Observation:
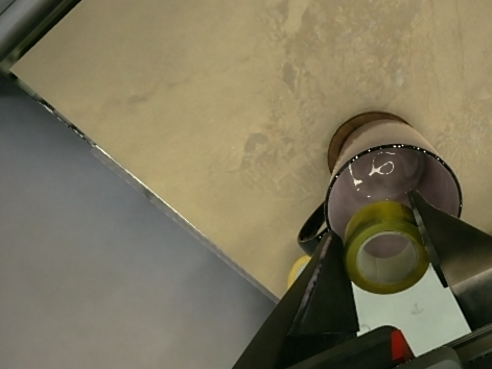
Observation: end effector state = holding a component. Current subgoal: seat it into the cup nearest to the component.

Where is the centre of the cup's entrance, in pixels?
(394, 209)

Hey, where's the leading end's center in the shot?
(385, 236)

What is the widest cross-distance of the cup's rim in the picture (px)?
131 px

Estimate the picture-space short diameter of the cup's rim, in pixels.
115 px

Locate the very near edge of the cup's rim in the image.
(385, 147)

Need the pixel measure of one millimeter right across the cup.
1.5

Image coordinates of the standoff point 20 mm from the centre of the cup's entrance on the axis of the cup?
(398, 227)

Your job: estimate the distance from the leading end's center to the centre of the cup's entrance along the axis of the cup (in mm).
18.3 mm

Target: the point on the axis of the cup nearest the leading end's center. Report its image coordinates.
(398, 226)

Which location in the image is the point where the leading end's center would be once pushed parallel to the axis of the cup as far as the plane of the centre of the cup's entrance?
(382, 219)

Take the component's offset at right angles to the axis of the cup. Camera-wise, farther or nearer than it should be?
Farther

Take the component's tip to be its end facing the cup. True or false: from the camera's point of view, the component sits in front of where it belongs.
False

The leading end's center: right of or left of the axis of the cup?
left

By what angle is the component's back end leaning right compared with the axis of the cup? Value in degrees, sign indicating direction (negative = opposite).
0
